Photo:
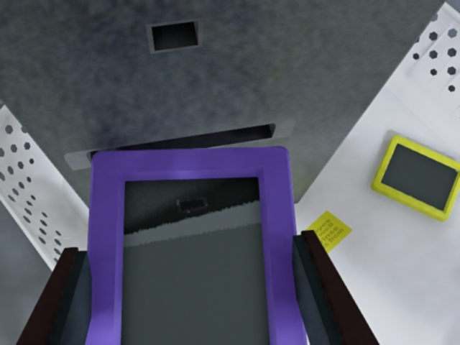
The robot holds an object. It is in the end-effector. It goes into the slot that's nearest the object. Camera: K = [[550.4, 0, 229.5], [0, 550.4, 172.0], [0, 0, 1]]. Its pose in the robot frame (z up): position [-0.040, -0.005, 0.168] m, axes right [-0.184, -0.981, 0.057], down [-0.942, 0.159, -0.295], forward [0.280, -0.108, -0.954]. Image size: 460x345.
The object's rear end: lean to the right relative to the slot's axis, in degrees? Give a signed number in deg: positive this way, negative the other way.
-8
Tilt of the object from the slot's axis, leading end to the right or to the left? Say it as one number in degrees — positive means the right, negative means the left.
8
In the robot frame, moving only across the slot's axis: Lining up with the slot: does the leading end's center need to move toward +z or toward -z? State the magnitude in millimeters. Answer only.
-z, 10.2 mm
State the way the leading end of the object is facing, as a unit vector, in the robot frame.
[0.99, -0.14, -0.08]
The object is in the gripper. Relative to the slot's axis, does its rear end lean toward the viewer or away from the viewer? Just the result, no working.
Toward
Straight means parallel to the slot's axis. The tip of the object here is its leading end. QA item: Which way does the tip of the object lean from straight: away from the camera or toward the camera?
The tip leans 5° away from the camera.
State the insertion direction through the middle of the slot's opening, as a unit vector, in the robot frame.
[1.00, 0.00, 0.00]
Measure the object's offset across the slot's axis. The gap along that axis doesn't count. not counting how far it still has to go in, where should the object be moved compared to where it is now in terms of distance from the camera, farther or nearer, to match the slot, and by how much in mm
farther, 10.1 mm
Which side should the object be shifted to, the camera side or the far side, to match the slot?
The far side, 10.1 mm.
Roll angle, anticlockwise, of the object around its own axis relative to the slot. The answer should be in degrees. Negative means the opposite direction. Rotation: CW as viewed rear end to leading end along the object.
1
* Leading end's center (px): (191, 153)
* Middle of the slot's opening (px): (183, 144)
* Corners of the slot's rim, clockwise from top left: (84, 152), (277, 122), (271, 137), (92, 165)
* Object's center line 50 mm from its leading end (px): (194, 290)
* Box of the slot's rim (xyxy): [84, 122, 277, 165]
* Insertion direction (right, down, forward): [-0.18, -0.94, 0.28]
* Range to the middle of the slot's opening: 21.5 cm
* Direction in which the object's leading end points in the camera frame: [-0.05, -0.93, 0.37]
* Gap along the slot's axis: 7.7 mm
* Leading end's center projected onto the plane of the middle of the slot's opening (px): (188, 134)
